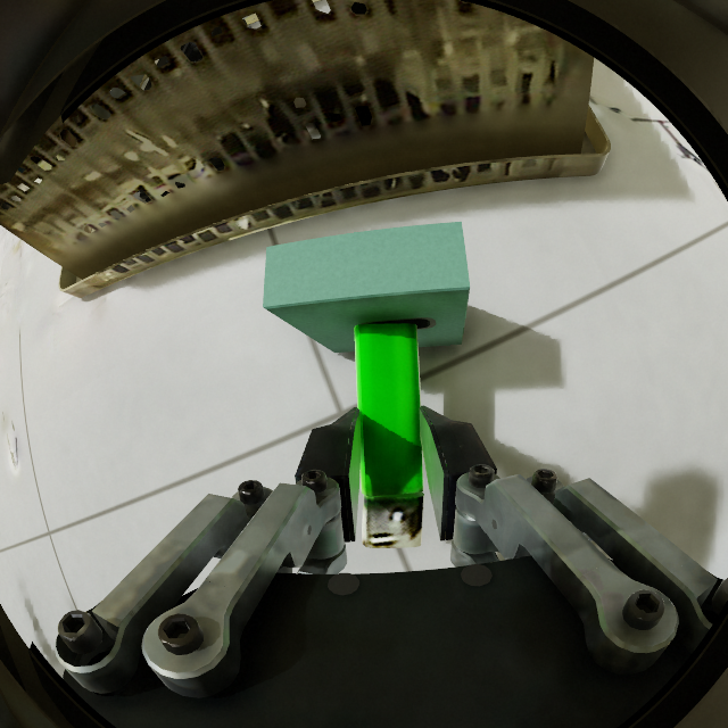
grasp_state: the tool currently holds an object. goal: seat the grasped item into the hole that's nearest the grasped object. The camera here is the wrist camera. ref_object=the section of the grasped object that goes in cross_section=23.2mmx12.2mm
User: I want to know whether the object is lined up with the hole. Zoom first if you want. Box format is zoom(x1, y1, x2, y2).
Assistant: zoom(280, 260, 600, 580)
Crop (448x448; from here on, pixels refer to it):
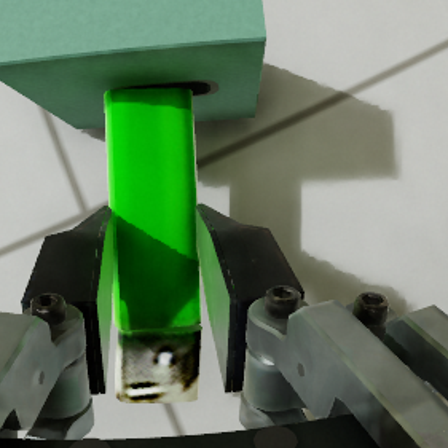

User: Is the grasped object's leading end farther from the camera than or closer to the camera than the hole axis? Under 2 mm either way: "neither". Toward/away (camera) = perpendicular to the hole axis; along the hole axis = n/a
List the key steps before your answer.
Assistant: Leading end at [148, 92], hole at [165, 90]
Gap along the axis ≈ 2.0 mm
Pushed straight in, it lands at [147, 85]
Its miss has a component of 6.3 px closer to the camera
Scale that way ≈ 0.99 px/mm
Offset = 6.3 / 0.99 = 6.4 mm
So: closer

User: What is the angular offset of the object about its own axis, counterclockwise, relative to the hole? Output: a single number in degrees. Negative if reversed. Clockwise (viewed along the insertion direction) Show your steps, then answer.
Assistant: Across its leading end, its midline runs from [104, 93] to [190, 92]
Matched to the hole, that would run from [105, 95] to [191, 89]
So it's rolled about 18° clockwise
So: -18

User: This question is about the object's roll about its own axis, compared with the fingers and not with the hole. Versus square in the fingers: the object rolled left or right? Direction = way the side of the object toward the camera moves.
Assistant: right

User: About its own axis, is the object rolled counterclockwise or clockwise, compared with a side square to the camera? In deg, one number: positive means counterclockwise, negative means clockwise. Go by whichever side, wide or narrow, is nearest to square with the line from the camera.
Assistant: -9

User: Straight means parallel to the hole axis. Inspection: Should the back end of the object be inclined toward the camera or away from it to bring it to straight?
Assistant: The back end should be inclined 6° toward the camera.

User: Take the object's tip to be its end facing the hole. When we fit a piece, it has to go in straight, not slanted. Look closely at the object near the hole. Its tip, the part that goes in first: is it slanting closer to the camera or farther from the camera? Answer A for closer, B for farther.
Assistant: A
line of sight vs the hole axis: 75°
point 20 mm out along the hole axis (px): [168, 162]
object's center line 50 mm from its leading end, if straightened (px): [153, 283]
